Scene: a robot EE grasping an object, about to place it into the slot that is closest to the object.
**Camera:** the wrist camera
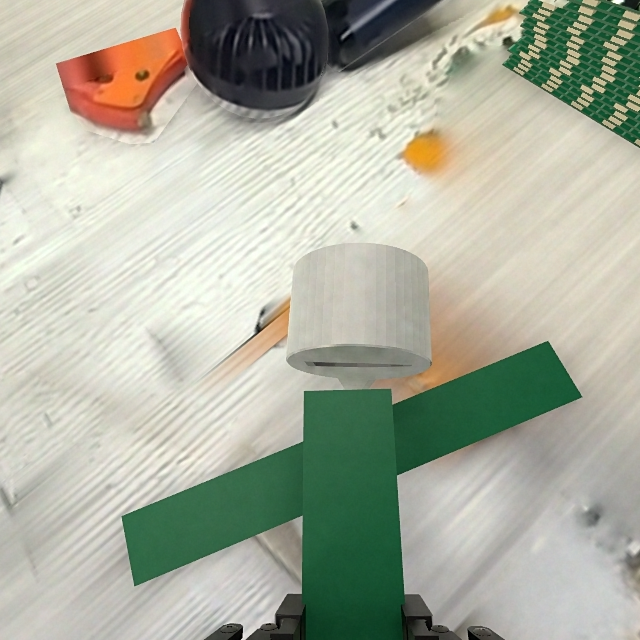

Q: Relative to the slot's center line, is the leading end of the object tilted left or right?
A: Left
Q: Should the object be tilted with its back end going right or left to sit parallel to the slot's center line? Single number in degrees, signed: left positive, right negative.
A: 3
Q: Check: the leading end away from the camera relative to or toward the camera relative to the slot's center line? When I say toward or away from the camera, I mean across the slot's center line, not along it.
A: Toward
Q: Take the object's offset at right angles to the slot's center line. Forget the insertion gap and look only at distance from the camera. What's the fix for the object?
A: Move it away from the camera.
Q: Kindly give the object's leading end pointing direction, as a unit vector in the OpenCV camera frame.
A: [0.00, -0.94, 0.34]
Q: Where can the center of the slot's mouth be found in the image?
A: (357, 365)
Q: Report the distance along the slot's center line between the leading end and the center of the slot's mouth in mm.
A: 10.4 mm
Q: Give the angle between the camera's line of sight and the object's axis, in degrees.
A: 80
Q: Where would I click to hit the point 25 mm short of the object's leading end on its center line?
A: (349, 464)
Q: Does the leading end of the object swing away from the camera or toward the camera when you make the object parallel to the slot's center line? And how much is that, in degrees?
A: 0°
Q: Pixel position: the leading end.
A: (347, 389)
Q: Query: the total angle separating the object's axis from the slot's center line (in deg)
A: 3
